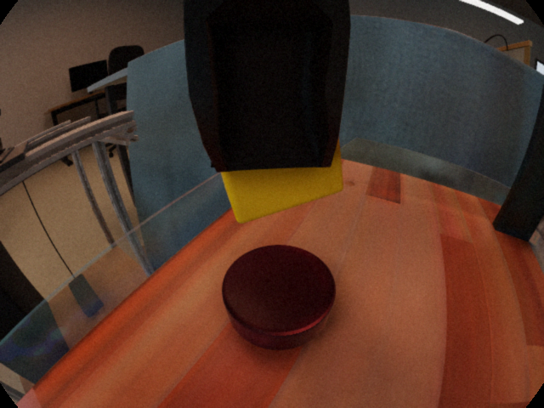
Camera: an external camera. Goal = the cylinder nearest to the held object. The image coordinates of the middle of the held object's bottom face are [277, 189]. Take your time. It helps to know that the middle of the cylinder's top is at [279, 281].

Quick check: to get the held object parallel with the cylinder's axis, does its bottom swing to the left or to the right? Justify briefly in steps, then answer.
Bottom at [277, 189]
10 mm back along its center line: [270, 157]
If it were straight, that would be at [277, 158]
The difference has a component of 6.7 px to the left
At about 3.55 px/mm, that's 6.7 / 3.55 = 1.9 mm
Its top leans asin(1.9 / 10) = 11° that way, so its bottom points to the right
Final answer: Left
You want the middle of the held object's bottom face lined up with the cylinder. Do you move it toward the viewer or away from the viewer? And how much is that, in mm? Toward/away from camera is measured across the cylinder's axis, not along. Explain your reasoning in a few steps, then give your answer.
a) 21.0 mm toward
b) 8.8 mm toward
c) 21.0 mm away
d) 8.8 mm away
Bottom at [277, 189], cylinder at [279, 281]
Gap along the axis ≈ 33.0 mm
Pushed straight on, it lands at [276, 263]
Its miss has a component of 17.9 px away from the viewer
Scale that way ≈ 2.03 px/mm
Offset = 17.9 / 2.03 = 8.8 mm
Final answer: b
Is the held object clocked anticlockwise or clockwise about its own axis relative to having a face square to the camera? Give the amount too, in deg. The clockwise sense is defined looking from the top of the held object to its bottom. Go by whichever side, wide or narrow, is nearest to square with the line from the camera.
14° anticlockwise
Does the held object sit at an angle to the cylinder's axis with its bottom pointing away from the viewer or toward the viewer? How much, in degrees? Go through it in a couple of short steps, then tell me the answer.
Bottom at [277, 189]
10 mm back along its center line: [270, 157]
If it were straight, that would be at [277, 158]
The difference has a component of 1.7 px away from the viewer
At about 1.3 px/mm, that's 1.7 / 1.3 = 1.3 mm
Its top leans asin(1.3 / 10) = 7° that way, so its bottom points toward the viewer
Final answer: 7° toward
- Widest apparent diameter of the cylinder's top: 114 px
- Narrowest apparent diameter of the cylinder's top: 91 px
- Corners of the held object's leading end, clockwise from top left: [225, 188], [300, 167], [346, 191], [238, 226]
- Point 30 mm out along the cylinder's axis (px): [280, 215]
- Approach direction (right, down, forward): [0.01, 0.84, 0.55]
